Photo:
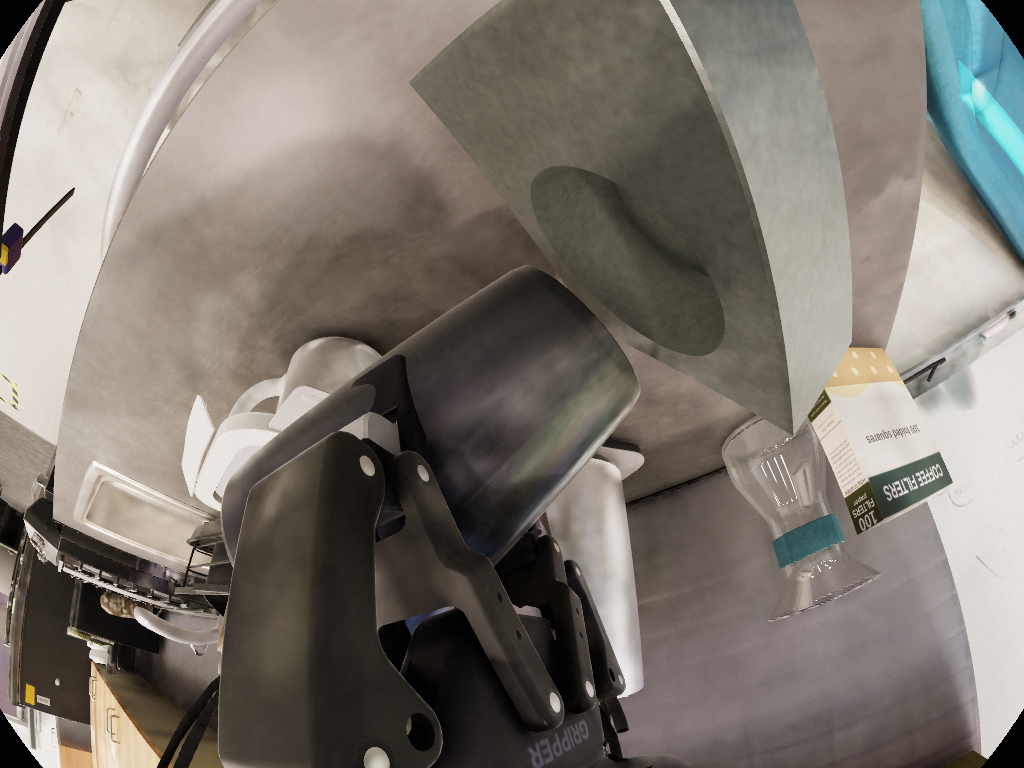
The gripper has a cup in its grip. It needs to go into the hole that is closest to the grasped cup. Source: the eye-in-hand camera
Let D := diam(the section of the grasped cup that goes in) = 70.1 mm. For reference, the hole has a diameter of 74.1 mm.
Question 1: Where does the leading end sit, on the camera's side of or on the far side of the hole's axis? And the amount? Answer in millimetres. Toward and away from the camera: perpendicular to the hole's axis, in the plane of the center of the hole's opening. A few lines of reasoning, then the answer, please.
Leading end at (579, 332), hole at (620, 268)
Gap along the axis ≈ 18.0 mm
Pushed straight in, it lands at (613, 296)
Its miss has a component of 25.4 px away from the camera
Scale that way ≈ 1.13 px/mm
Offset = 25.4 / 1.13 = 22.5 mm
Final answer: 22.5 mm to the far side

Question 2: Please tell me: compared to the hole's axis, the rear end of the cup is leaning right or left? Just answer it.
Left

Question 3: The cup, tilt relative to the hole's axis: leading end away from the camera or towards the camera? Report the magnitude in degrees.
1° towards

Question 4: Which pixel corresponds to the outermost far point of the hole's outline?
(595, 297)

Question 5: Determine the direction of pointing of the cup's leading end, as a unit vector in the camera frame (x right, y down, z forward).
[0.74, -0.67, 0.02]
